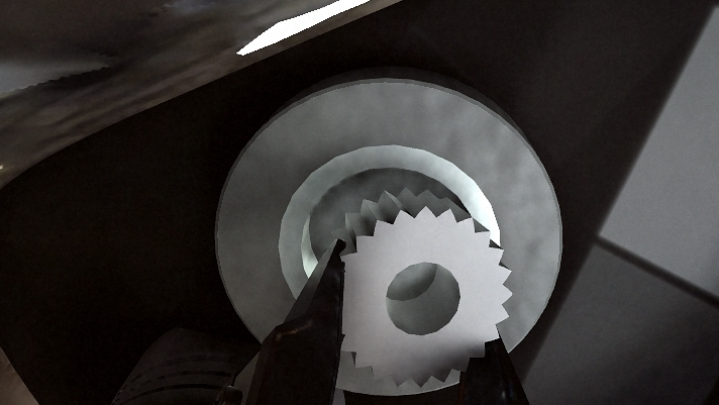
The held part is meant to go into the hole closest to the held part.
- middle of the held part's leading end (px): (404, 268)
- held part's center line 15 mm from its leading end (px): (417, 290)
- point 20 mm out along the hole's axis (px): (386, 291)
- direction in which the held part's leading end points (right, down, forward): [-0.24, -0.18, 0.95]
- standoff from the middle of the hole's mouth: 6.9 mm
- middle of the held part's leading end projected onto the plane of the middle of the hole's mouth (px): (404, 256)
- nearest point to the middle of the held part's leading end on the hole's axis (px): (389, 264)
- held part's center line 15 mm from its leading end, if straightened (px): (403, 300)
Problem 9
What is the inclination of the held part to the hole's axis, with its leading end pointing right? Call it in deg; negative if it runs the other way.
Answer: -11
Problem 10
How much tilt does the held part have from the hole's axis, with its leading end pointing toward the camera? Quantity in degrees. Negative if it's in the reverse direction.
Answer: -9
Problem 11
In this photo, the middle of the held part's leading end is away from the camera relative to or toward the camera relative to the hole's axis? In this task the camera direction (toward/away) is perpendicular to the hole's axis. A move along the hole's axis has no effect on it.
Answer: away
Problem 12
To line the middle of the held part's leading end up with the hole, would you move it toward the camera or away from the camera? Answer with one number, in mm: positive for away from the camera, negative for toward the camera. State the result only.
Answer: -1.0
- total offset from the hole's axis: 3.7 mm
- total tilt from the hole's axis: 15°
